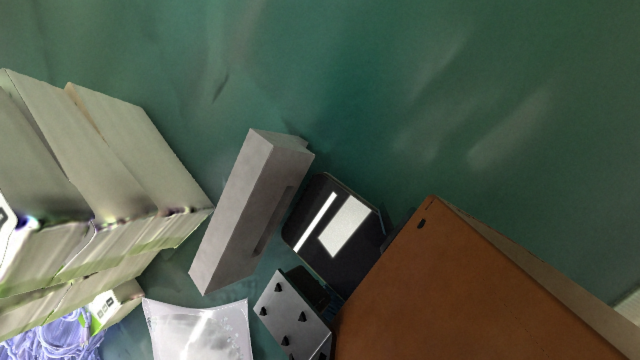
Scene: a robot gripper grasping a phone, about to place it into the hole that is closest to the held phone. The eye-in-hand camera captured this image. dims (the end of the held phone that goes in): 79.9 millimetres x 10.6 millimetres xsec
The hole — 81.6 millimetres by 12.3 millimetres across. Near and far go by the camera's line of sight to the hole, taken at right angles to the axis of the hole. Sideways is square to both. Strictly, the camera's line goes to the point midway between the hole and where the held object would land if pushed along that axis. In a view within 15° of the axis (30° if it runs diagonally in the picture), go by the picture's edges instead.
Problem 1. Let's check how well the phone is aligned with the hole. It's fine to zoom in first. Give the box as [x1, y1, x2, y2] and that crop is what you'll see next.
[190, 40, 400, 250]
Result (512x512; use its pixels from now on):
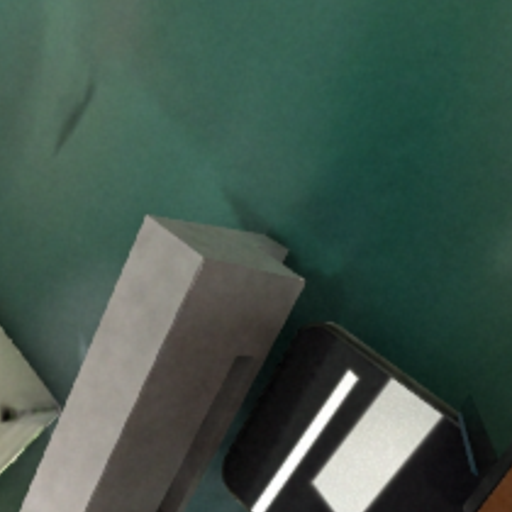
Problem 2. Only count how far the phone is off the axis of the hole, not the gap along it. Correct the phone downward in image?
Yes
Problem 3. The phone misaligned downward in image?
No
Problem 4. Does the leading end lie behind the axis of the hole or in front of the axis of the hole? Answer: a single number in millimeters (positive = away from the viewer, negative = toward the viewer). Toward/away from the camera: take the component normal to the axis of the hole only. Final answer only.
4.7
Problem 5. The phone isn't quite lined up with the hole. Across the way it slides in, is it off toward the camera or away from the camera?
away
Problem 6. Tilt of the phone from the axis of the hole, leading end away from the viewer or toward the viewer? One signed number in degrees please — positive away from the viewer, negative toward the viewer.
-4
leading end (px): [264, 396]
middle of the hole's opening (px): [200, 446]
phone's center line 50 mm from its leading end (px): [362, 480]
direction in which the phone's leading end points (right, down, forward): [-0.73, -0.56, 0.40]
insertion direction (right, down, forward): [-0.71, -0.53, 0.45]
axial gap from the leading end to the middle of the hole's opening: 2.9 mm
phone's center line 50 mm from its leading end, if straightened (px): [360, 479]
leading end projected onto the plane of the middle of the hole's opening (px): [259, 391]
